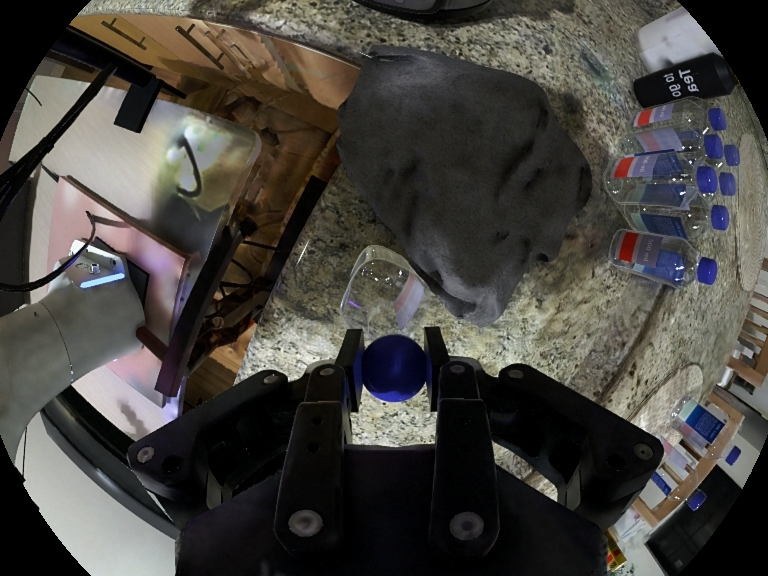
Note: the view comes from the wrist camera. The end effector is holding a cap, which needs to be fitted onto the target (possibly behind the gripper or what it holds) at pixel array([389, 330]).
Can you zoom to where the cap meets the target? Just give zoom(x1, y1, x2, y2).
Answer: zoom(330, 270, 490, 430)
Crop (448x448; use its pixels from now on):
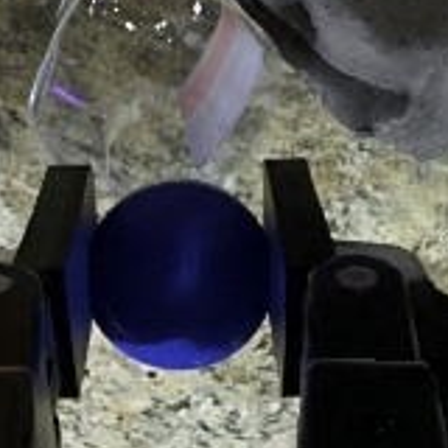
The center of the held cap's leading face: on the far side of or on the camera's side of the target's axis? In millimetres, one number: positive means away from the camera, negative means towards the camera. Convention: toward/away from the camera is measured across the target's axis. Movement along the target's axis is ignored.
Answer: 6.2
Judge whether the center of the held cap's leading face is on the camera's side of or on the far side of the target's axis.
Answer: far side
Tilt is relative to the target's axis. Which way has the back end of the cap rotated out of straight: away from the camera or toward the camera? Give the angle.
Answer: Toward the camera, 22.8°
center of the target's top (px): [166, 168]
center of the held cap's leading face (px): [179, 264]
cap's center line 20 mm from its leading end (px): [179, 281]
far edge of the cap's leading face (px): [191, 348]
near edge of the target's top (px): [157, 111]
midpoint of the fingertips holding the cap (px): [179, 212]
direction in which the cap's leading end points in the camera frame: [0.03, 0.14, 0.99]
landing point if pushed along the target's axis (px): [168, 195]
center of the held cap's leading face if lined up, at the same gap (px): [176, 234]
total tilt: 22.8°
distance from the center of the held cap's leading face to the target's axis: 6.3 mm
